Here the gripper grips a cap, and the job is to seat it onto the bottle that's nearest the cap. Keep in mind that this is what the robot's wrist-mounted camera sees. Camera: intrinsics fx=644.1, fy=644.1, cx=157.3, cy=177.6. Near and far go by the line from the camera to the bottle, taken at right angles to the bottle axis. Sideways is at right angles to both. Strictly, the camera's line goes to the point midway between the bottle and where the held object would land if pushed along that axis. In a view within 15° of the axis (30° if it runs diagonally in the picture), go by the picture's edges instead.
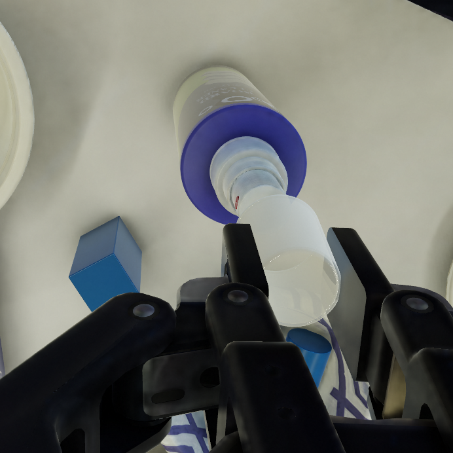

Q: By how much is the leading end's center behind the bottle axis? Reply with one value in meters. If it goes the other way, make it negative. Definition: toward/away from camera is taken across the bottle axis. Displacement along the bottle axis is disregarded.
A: -0.0022
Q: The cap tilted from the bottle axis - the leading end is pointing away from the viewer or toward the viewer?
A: toward
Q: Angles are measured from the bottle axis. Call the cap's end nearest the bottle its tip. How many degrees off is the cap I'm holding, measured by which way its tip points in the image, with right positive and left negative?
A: 2°
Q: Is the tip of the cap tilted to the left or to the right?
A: The tip is tilted to the right.
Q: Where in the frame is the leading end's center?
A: (277, 234)
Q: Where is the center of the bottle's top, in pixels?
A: (264, 210)
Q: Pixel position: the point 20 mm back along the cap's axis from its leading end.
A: (289, 267)
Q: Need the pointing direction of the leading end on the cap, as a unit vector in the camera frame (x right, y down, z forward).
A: [0.02, -0.33, 0.94]
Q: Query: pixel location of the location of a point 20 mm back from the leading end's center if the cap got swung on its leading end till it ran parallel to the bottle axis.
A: (290, 263)
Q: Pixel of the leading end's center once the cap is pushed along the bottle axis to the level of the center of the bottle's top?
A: (263, 204)
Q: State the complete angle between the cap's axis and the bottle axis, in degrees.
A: 3
